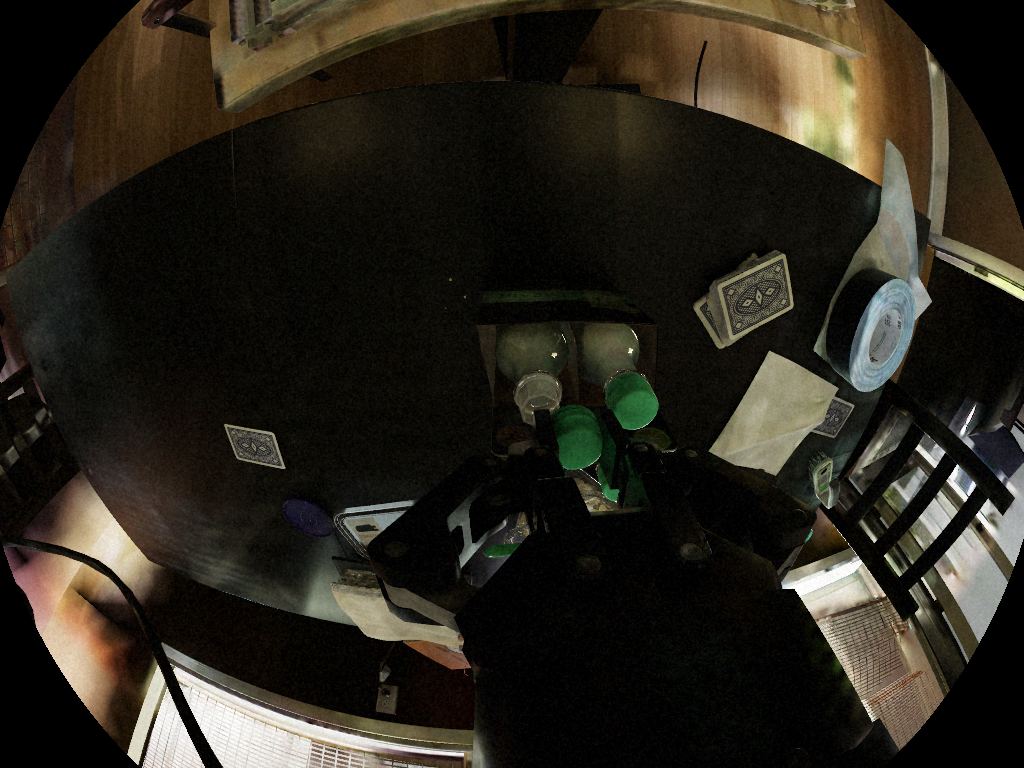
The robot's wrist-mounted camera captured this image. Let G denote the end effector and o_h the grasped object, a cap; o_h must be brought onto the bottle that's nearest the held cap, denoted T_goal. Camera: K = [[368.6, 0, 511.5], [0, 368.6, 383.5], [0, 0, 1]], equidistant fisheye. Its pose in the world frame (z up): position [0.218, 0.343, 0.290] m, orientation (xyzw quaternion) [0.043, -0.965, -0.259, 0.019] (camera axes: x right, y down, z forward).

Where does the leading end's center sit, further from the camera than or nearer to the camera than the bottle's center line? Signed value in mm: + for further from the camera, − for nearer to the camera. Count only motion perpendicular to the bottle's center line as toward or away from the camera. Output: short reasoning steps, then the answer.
Leading end at [571, 426], bottle at [540, 410]
Gap along the axis ≈ 10.2 mm
Pushed straight on, it lands at [568, 413]
Its miss has a component of 8.3 px further from the camera
Scale that way ≈ 1.63 px/mm
Offset = 8.3 / 1.63 = 5.1 mm
So: 5.1
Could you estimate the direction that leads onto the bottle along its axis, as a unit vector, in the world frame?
[0.00, 0.00, -1.00]
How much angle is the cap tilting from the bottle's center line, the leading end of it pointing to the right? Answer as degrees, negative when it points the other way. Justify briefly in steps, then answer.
Leading end at [571, 426]
10 mm back along its center line: [574, 438]
If it were straight, that would be at [574, 438]
The difference has a component of 0.0 px to the right
At about 2.17 px/mm, that's 0.0 / 2.17 = 0.0 mm
Its tail end leans asin(0.0 / 10) = 0° that way
So: 0
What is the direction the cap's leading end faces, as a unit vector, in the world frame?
[0.00, 0.00, -1.00]
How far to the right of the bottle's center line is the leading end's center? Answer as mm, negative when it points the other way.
13.3
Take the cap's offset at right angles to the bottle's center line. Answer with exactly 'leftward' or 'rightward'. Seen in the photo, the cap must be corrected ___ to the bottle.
leftward
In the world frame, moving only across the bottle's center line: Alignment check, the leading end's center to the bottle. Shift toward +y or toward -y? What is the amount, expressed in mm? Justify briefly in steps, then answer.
Move to the right ≈ -13.3 mm, along [-0.95, -0.31, 0.00]
Move further from the camera ≈ -5.1 mm, along [-0.31, 0.95, 0.00]
y: -13.3 × -0.31 + -5.1 × 0.95 = -0.7 mm
So: 0.7 mm -y
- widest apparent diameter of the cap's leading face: 52 px
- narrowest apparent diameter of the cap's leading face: 41 px
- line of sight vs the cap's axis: 38°
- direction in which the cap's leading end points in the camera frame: [-0.02, -0.50, 0.87]
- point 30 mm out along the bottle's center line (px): [545, 449]
